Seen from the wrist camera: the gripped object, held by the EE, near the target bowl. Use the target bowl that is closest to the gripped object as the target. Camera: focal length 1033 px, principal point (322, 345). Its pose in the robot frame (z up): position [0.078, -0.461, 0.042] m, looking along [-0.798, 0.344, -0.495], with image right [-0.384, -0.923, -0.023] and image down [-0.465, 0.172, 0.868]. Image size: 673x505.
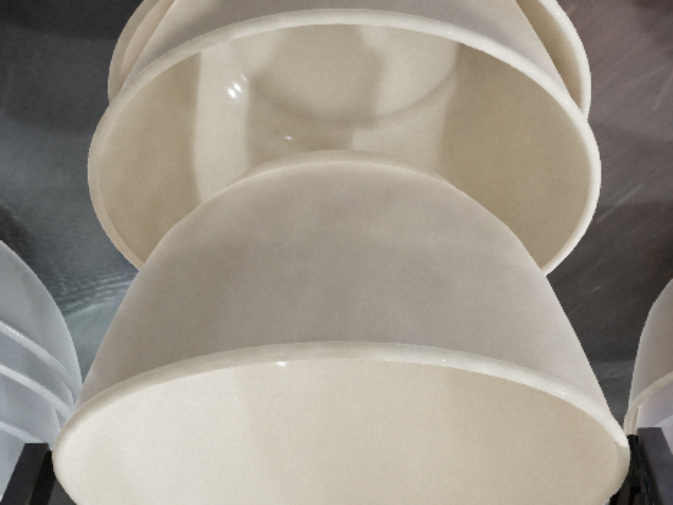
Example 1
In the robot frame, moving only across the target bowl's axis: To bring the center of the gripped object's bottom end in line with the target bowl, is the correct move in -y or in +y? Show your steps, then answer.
Move right ≈ 0.6 mm, along [-0.38, -0.93, 0.00]
Move away from the camera ≈ -5.6 mm, along [-0.93, 0.38, 0.00]
y: 0.6 × -0.93 + -5.6 × 0.38 = -2.7 mm
=> -y

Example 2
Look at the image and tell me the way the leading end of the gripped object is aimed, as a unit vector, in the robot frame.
[0.02, 0.01, -1.00]

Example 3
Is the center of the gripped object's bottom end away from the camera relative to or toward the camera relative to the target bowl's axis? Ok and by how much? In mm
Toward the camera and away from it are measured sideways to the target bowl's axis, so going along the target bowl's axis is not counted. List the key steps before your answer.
Leading end at (338, 236), target bowl at (342, 209)
Gap along the axis ≈ 1.9 mm
Pushed straight in, it lands at (339, 227)
Its miss has a component of 18.2 px away from the camera
Scale that way ≈ 3.25 px/mm
Offset = 18.2 / 3.25 = 5.6 mm
=> away, 5.6 mm

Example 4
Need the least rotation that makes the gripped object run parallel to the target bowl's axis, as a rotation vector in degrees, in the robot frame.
[-1, 1, 0]

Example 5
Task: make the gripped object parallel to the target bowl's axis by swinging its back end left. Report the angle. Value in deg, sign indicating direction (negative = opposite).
1

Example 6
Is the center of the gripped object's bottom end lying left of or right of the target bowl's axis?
left

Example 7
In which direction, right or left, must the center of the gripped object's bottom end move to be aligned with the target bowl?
right

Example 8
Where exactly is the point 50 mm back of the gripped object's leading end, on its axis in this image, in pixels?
(339, 488)

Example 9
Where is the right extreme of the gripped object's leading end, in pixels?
(475, 236)

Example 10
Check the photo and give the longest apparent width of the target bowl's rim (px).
491 px

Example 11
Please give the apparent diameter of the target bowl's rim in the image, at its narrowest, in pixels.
306 px

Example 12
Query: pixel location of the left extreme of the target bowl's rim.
(101, 206)

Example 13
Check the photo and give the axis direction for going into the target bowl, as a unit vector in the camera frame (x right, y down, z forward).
[0.02, -0.87, 0.50]

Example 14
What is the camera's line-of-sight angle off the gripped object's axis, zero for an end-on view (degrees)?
55 degrees

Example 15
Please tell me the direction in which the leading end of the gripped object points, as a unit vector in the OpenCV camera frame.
[0.00, -0.88, 0.48]

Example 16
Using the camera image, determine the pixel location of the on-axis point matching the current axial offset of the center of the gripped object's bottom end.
(342, 218)
